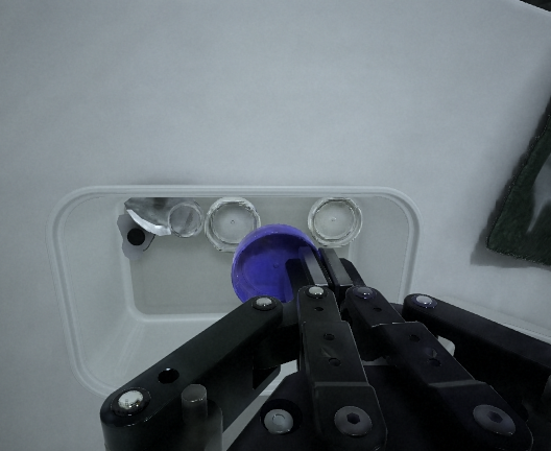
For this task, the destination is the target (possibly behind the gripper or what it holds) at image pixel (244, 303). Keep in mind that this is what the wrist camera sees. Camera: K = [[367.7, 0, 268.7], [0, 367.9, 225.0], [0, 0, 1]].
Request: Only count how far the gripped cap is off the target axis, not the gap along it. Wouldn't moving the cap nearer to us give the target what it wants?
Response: No
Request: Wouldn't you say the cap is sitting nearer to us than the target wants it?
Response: Yes
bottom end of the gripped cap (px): (275, 264)
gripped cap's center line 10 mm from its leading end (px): (277, 274)
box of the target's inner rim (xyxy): [43, 193, 426, 400]
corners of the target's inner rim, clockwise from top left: (43, 193), (426, 193), (393, 385), (82, 400)
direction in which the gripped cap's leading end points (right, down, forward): [-0.07, -0.33, 0.94]
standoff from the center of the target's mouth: 5.4 mm
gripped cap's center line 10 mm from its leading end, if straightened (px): (278, 274)
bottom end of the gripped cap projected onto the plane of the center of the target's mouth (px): (274, 259)
